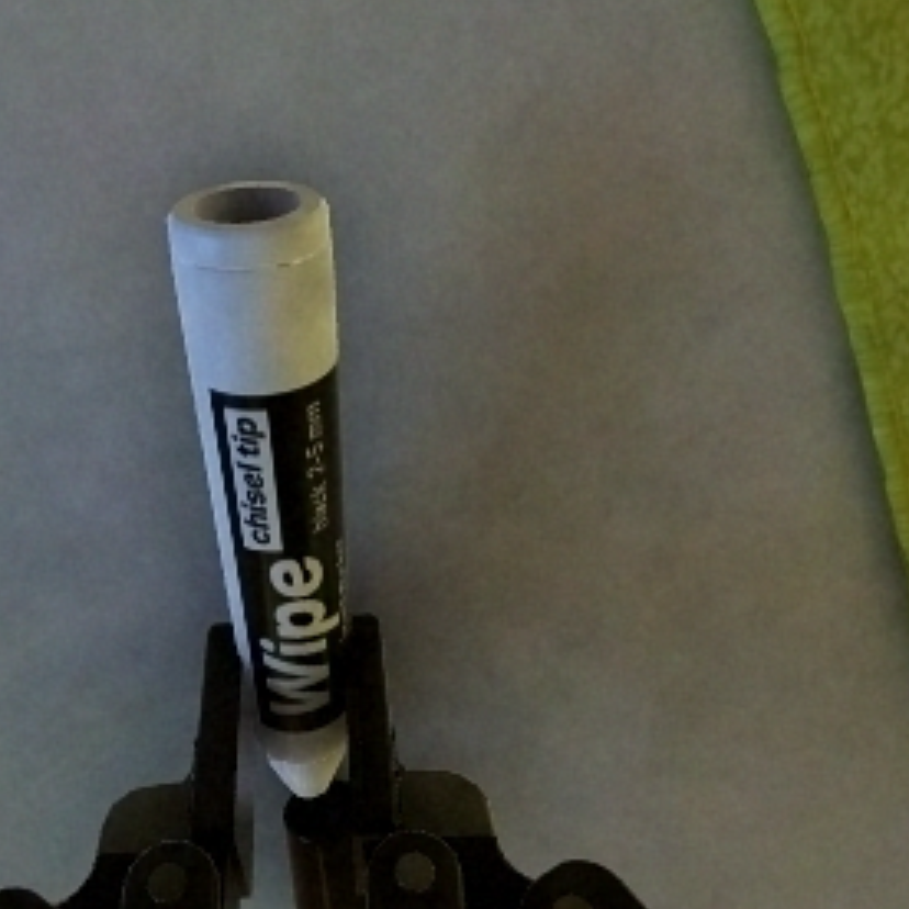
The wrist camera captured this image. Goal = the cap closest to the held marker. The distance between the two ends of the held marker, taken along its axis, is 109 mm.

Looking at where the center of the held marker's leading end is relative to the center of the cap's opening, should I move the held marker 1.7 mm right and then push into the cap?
Not yet. Tilt the held marker's tail end 3° left and 15° to the far side, pivoting on its leading end. Then make that move, and guide it straight in.
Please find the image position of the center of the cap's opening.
[324, 808]
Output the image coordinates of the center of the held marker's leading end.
[309, 778]
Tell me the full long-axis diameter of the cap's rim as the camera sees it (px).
76
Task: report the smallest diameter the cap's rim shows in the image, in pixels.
55
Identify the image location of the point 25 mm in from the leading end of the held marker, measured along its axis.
[299, 693]
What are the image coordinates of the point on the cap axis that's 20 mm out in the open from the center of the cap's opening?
[307, 725]
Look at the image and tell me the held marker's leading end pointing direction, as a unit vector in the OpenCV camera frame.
[0.05, 0.80, 0.60]
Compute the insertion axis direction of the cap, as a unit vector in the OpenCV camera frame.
[0.15, 0.91, 0.38]
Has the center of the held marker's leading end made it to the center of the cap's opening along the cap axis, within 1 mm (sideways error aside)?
No
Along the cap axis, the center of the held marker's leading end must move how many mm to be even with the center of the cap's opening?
7.6 mm
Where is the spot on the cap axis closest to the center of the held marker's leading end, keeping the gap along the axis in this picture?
[318, 778]
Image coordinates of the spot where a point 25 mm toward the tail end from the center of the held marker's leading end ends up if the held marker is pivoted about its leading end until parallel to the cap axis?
[286, 669]
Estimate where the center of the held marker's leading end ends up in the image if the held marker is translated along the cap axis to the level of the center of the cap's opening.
[315, 809]
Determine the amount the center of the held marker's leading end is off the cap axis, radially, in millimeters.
1.7
